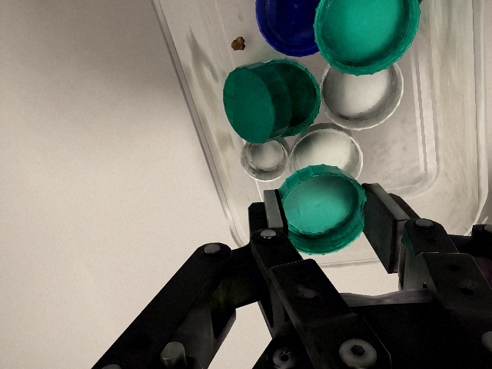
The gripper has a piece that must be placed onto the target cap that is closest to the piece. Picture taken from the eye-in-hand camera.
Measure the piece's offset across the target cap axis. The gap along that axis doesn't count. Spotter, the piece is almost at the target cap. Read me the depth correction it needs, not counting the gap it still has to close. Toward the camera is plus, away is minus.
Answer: +2 mm
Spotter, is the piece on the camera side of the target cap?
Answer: No
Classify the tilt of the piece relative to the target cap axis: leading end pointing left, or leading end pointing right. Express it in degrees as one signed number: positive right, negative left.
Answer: -11.7
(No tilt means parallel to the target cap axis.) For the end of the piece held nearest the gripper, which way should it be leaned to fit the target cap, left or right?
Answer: left
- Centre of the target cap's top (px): (325, 163)
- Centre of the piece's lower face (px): (317, 202)
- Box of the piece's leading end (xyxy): [273, 163, 360, 238]
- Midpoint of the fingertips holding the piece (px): (318, 208)
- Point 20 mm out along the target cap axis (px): (325, 179)
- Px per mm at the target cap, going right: 1.9
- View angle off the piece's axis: 31.7°
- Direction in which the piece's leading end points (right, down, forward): [-0.02, -0.45, 0.89]
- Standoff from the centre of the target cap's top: 40 mm
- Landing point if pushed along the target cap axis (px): (318, 166)
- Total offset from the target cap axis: 4 mm
